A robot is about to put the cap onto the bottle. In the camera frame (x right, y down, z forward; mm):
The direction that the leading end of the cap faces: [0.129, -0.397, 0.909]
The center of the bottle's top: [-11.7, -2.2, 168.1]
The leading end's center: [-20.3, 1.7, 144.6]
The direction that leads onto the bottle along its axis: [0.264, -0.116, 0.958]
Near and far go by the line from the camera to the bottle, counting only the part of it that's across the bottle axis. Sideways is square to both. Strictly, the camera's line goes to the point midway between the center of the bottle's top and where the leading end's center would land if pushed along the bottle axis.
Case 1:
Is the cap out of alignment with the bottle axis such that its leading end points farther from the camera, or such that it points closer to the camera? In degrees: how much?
farther, 2°
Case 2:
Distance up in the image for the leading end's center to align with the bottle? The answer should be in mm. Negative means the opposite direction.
0
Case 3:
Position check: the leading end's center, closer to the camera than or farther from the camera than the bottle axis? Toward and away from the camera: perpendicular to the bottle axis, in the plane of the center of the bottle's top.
farther
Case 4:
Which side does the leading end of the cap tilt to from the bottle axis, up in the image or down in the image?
up
